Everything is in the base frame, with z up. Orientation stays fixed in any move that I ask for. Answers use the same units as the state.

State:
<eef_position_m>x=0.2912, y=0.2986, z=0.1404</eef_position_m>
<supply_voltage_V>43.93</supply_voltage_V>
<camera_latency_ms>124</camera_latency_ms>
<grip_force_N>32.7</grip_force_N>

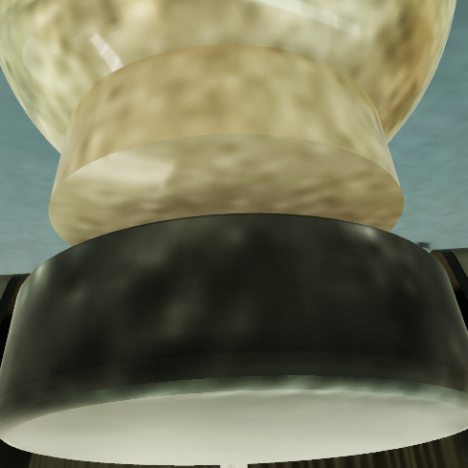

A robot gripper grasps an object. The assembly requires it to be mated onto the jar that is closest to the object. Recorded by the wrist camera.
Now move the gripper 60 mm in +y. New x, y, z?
x=0.2912, y=0.3586, z=0.1404
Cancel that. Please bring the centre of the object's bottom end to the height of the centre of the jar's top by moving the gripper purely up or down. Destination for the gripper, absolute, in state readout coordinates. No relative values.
x=0.2912, y=0.2986, z=0.1281
